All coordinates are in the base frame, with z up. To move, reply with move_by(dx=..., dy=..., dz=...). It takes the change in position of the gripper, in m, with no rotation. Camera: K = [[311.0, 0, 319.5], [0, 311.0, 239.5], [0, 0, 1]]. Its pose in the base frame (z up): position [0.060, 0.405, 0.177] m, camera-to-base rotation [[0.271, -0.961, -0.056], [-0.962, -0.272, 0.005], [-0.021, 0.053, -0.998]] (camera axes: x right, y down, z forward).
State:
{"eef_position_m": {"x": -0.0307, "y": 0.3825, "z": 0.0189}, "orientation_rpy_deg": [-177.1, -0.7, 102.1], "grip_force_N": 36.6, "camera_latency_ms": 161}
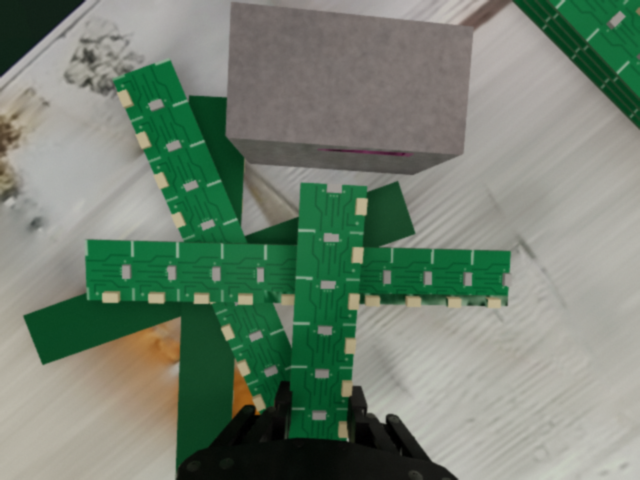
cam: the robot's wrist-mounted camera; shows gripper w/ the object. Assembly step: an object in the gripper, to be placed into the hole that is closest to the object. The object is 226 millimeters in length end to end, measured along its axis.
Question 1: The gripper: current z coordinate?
0.0189 m
